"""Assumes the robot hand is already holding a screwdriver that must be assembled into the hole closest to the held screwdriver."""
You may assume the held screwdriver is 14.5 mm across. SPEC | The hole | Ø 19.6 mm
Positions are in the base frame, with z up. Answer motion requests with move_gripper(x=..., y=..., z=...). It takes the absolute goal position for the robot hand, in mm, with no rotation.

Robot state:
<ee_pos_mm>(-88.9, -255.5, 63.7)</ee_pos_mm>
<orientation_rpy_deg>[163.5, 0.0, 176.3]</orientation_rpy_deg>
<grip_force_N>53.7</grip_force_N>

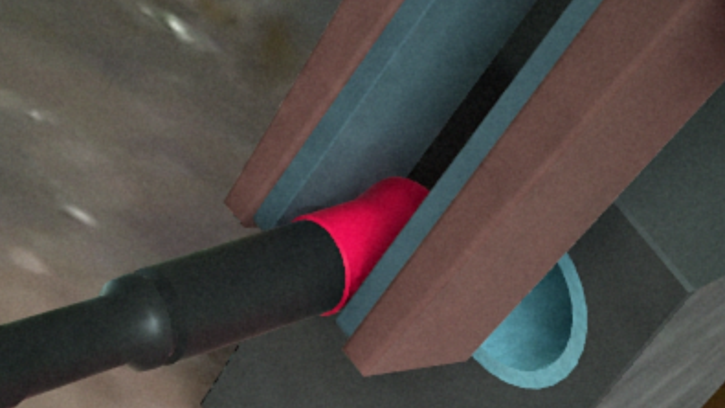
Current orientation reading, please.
[163.5, 0.0, 176.3]
